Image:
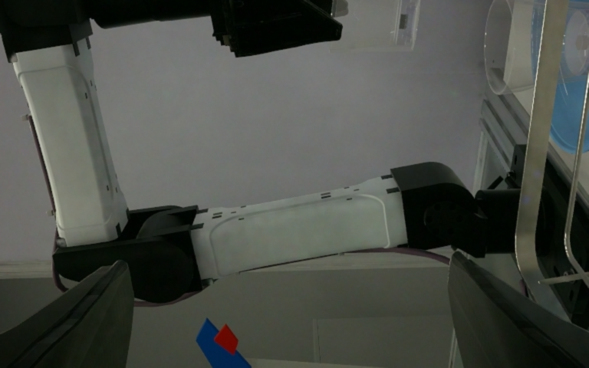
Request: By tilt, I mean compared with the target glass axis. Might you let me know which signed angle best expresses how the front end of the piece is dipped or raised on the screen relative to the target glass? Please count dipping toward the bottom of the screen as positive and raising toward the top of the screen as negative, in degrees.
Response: +7°
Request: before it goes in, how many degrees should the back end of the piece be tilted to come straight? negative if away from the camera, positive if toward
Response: +7°
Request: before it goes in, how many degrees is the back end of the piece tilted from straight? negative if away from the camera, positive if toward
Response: -7°
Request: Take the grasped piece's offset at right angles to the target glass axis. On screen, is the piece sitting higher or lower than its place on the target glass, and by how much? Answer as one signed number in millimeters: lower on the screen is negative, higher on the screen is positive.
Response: +20.1 mm
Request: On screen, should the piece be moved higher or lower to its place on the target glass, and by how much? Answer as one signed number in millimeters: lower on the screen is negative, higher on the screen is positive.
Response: -20.1 mm
